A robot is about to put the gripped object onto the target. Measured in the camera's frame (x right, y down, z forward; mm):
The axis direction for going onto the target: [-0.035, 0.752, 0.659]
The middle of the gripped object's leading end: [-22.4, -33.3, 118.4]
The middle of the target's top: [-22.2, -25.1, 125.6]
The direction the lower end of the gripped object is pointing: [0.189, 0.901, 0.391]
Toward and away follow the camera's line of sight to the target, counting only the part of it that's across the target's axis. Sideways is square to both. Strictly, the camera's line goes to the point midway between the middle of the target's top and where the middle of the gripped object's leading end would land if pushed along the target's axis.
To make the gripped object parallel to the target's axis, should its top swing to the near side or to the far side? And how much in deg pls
Near side, 19.8°
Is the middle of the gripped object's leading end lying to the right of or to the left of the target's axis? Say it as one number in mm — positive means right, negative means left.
-0.6
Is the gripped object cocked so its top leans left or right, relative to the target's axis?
Left
